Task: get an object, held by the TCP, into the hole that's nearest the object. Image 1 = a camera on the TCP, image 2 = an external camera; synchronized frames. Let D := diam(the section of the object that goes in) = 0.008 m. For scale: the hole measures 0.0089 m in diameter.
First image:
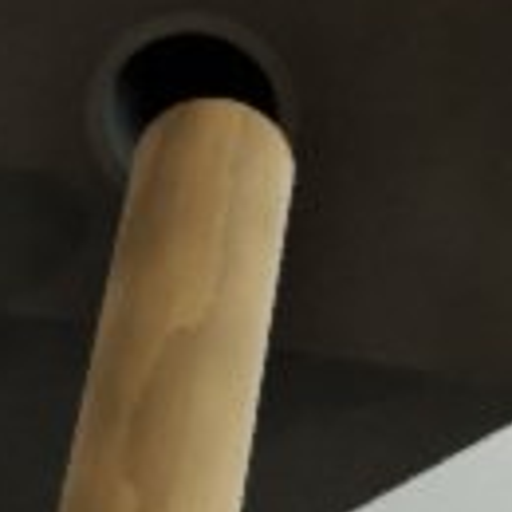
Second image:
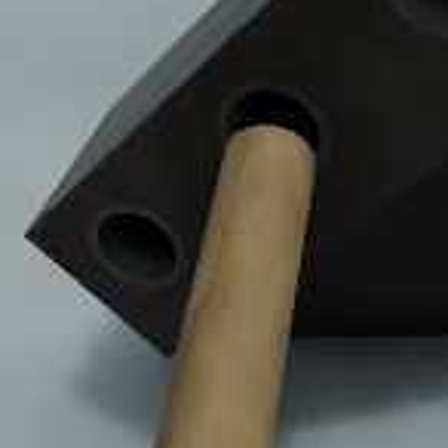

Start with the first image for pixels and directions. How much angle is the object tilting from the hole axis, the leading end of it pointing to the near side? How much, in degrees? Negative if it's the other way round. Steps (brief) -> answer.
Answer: If it were straight, the object would be seen about 22° from end-on
It's seen about 31° from end-on
Its rear end leans 31 - 22 = 9° to the far side, so its leading end points to the near side
Answer: 9
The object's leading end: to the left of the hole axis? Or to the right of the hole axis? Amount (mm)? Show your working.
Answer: Leading end at [215, 156], hole at [191, 117]
Gap along the axis ≈ 4.8 mm
Pushed straight in, it lands at [225, 122]
Its miss has a component of 34.0 px right
Scale that way ≈ 19.45 px/mm
Offset = 34.0 / 19.45 = 1.7 mm
Answer: 1.7 mm right
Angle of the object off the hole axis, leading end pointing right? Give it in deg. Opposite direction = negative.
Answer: -3
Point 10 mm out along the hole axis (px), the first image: [169, 189]
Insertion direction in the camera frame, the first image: [0.18, -0.56, 0.81]
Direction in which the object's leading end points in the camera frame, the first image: [0.16, -0.69, 0.71]
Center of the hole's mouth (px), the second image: [273, 131]
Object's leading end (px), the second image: [271, 151]
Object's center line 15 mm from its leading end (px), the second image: [247, 273]
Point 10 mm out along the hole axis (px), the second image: [241, 195]
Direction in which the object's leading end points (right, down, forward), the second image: [0.26, -0.61, 0.74]
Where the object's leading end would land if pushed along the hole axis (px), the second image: [285, 121]
